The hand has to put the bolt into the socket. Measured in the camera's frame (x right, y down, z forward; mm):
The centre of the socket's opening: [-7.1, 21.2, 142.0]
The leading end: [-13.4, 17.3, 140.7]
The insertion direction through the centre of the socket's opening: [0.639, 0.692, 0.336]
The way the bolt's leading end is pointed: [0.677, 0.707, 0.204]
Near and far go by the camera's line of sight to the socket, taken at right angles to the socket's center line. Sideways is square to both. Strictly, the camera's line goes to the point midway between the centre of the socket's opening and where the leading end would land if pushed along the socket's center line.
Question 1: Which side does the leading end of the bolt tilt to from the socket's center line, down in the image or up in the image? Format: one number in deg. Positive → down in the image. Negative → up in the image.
+0.2
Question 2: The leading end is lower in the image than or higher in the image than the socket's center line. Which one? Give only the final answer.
Lower
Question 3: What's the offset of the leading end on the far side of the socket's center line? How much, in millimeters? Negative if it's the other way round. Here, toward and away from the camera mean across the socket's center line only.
+1.4
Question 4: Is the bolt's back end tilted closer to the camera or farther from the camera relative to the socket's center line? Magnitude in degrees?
Farther, 7.9 deg
